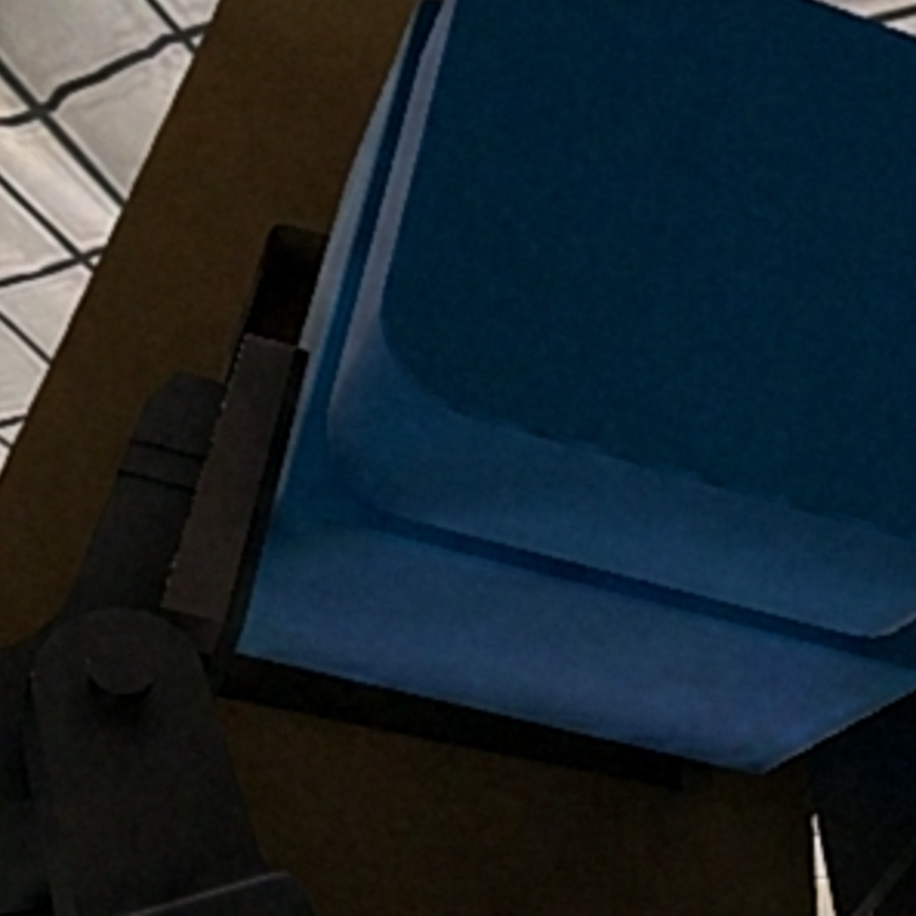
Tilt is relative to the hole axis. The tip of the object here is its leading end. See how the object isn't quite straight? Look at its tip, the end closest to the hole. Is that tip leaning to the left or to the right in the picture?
Left
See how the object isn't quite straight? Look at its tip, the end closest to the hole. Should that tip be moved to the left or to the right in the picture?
Right
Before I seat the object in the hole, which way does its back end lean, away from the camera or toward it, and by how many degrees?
Toward the camera, by 5.5 degrees.
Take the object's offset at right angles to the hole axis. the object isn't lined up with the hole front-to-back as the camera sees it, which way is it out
forward, toward the camera
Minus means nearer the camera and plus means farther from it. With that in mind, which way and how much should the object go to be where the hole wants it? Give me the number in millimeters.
+1 mm
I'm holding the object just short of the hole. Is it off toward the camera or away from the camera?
It's off toward the camera.
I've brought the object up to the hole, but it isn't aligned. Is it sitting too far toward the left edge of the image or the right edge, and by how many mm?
The right edge, 7 mm
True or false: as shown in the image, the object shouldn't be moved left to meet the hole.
False
